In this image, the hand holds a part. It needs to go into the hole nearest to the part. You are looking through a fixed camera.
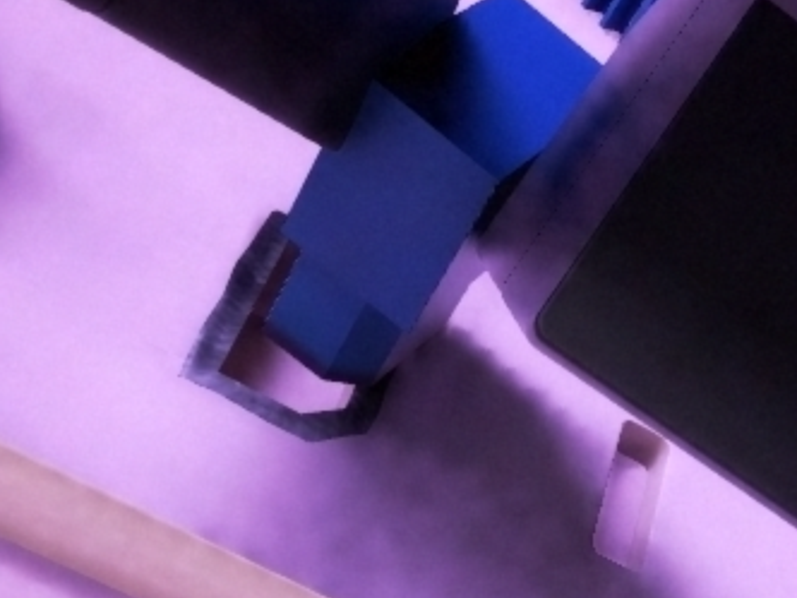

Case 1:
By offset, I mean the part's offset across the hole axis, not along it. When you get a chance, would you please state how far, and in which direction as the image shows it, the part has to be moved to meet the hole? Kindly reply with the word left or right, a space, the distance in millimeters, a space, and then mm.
left 3.1 mm
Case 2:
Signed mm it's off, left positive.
-3.1 mm
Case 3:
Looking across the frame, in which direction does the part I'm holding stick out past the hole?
To the right.
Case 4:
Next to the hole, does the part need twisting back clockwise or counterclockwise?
counterclockwise
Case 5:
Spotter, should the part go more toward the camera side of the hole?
Yes
